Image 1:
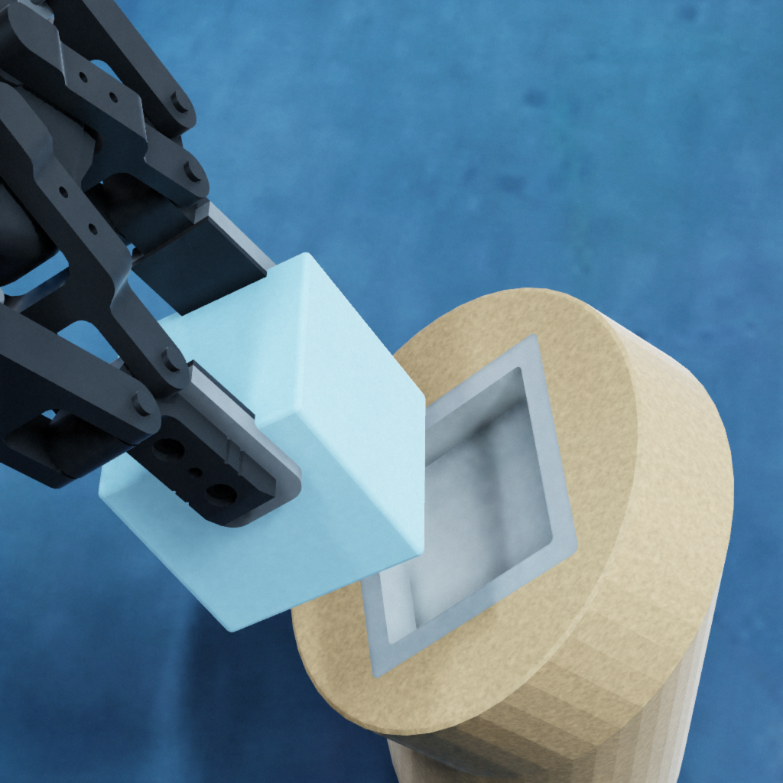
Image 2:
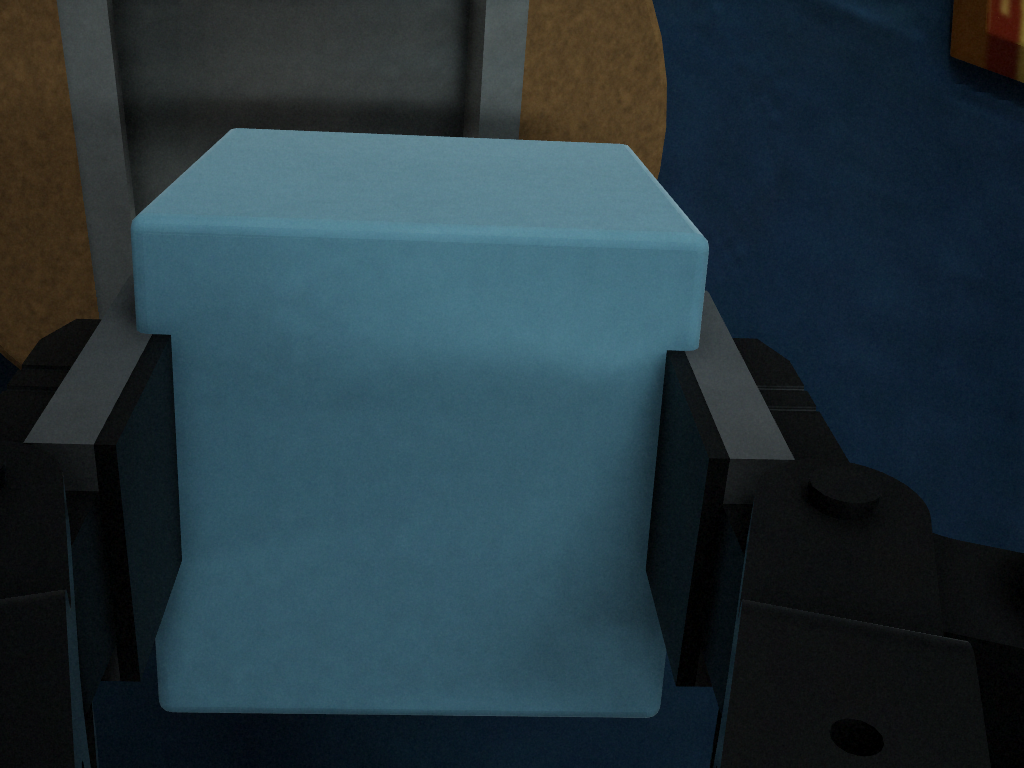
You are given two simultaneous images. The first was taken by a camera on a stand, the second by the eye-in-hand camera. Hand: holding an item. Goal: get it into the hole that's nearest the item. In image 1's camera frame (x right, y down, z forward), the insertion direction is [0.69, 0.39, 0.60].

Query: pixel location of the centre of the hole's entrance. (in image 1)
[455, 504]

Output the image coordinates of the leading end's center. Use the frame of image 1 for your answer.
[330, 514]

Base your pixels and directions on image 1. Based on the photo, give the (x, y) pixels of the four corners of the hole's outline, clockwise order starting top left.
[365, 471], [520, 364], [553, 541], [389, 646]

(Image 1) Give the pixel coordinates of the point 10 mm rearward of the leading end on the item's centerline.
[305, 486]

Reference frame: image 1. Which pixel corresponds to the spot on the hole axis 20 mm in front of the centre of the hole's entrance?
[395, 472]

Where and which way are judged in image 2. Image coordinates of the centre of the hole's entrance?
[307, 160]

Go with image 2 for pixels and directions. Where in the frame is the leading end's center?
[426, 327]

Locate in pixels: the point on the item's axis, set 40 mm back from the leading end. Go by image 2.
[420, 449]

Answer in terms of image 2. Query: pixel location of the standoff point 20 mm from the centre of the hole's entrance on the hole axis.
[321, 221]

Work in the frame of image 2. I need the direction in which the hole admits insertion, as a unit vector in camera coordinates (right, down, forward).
[-0.23, -0.55, 0.80]

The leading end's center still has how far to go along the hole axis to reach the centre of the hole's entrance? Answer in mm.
33.2 mm

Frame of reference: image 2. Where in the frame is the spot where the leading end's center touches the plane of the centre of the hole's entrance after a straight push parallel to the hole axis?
[389, 215]

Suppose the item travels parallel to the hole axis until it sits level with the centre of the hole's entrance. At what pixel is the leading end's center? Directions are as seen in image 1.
[432, 566]

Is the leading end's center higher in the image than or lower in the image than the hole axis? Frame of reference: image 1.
lower

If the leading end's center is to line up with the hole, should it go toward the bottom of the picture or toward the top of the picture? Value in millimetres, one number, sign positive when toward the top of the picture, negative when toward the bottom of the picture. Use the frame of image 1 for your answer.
15.0

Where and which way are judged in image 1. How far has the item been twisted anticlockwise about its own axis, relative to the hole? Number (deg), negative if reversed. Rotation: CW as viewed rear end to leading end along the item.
-1

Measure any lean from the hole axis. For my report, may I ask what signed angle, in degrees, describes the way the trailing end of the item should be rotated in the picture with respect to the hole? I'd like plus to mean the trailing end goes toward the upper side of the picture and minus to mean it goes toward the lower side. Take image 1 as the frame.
-17°

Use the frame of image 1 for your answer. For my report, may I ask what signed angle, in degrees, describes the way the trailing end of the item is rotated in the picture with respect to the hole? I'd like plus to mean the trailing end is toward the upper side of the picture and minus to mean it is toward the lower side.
+17°
